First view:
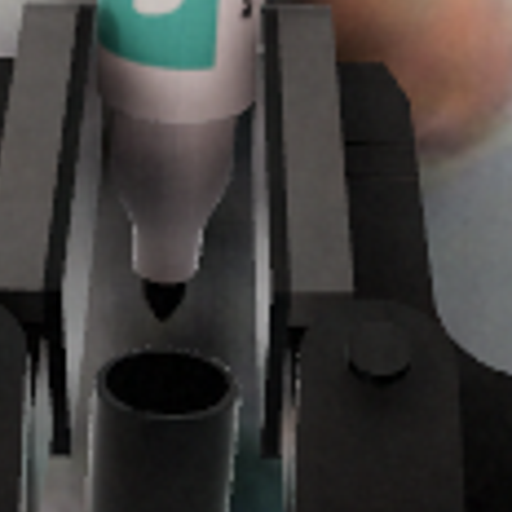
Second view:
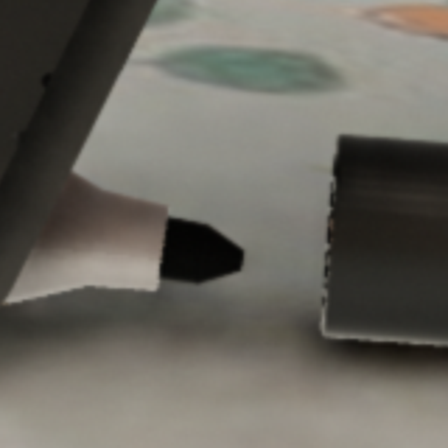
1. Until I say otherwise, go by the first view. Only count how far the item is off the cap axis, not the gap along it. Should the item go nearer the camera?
Yes
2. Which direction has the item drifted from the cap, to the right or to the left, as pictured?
It has drifted to the left.
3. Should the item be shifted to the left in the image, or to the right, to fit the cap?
It should be shifted to the right.
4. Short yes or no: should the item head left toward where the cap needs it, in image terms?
No
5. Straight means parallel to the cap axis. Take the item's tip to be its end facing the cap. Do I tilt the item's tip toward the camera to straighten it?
Yes.
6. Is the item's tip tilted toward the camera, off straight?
No.
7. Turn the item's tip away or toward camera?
toward
